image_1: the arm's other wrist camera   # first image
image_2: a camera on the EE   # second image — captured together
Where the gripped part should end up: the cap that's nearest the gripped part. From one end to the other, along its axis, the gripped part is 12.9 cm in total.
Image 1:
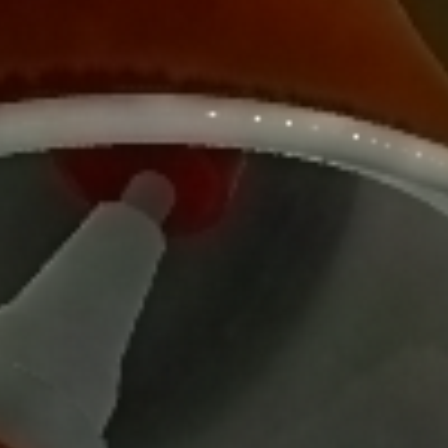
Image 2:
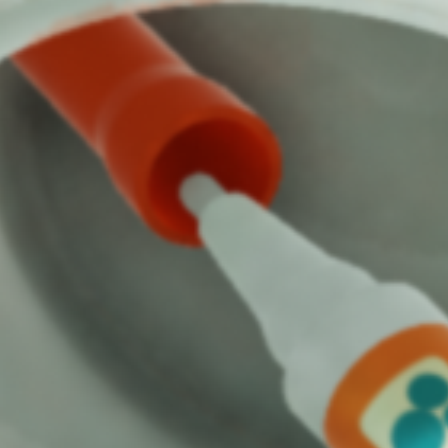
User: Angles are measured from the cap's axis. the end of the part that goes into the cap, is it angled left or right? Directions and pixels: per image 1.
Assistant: right
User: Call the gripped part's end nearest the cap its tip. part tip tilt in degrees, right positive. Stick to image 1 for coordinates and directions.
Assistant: 3.7
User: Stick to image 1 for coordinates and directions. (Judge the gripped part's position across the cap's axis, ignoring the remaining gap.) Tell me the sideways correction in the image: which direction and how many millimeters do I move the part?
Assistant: Left, 2 mm
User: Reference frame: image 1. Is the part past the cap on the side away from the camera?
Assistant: No
